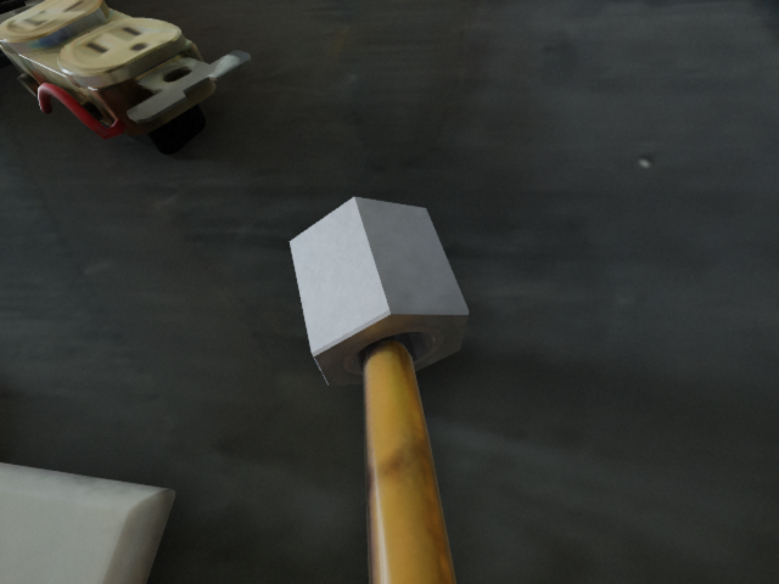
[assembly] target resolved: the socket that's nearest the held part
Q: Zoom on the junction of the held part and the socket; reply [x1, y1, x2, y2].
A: [150, 234, 500, 584]
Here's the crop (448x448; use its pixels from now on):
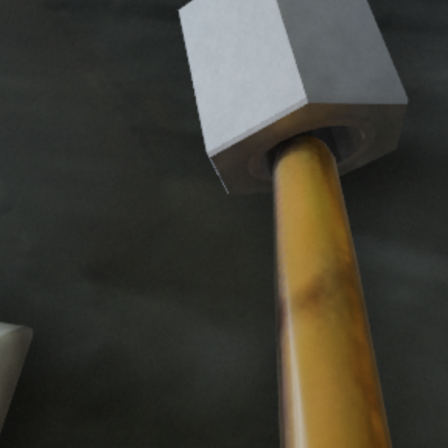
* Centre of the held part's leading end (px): (303,153)
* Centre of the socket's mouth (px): (312,152)
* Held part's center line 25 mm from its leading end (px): (326,365)
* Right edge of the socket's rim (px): (365,136)
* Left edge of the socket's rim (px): (259,168)
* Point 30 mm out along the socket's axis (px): (390,410)
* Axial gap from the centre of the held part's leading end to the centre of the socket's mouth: 1.3 mm
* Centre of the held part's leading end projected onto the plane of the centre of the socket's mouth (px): (300,143)
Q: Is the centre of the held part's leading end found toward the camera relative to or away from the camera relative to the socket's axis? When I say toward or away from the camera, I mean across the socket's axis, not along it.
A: Toward
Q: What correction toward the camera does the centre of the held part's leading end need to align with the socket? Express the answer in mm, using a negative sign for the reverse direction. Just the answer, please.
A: -4.0
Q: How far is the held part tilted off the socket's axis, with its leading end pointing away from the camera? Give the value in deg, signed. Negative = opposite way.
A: 19
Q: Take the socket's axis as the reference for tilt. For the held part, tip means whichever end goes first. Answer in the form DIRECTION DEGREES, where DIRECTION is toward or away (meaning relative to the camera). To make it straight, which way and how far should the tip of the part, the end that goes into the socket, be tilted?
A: toward 19
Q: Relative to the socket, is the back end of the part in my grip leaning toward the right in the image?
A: No
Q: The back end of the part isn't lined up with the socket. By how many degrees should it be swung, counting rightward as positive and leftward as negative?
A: +7°
